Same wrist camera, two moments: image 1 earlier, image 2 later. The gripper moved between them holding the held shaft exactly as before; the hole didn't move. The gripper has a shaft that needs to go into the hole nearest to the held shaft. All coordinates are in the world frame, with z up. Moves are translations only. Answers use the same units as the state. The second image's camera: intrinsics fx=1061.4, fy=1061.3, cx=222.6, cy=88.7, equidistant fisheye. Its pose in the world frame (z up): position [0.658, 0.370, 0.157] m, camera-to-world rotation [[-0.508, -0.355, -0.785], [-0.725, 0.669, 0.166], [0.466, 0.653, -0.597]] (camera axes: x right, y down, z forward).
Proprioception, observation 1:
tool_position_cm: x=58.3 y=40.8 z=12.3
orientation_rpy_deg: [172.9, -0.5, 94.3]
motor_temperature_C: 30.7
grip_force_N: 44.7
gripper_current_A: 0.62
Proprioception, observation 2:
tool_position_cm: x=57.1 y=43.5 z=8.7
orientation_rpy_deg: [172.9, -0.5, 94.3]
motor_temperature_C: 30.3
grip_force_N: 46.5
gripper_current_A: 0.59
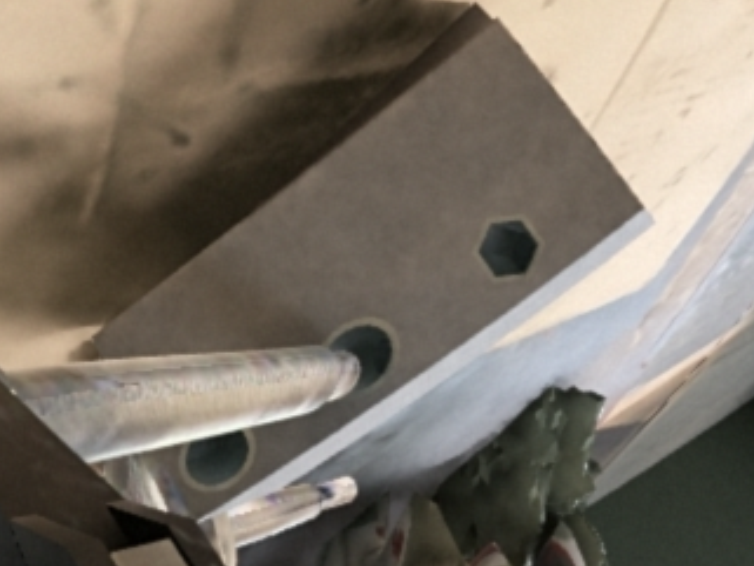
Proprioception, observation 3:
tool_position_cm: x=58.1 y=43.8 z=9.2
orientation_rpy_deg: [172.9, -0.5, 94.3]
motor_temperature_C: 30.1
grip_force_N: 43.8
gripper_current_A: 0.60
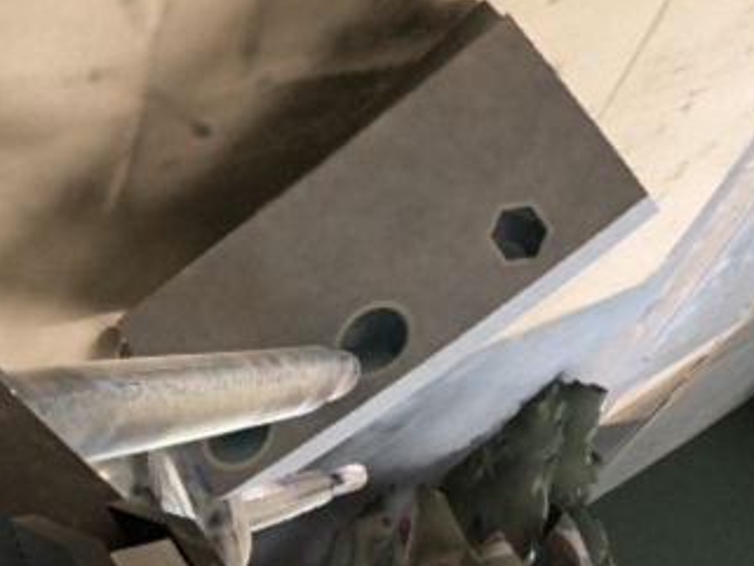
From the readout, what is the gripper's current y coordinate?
43.8 cm
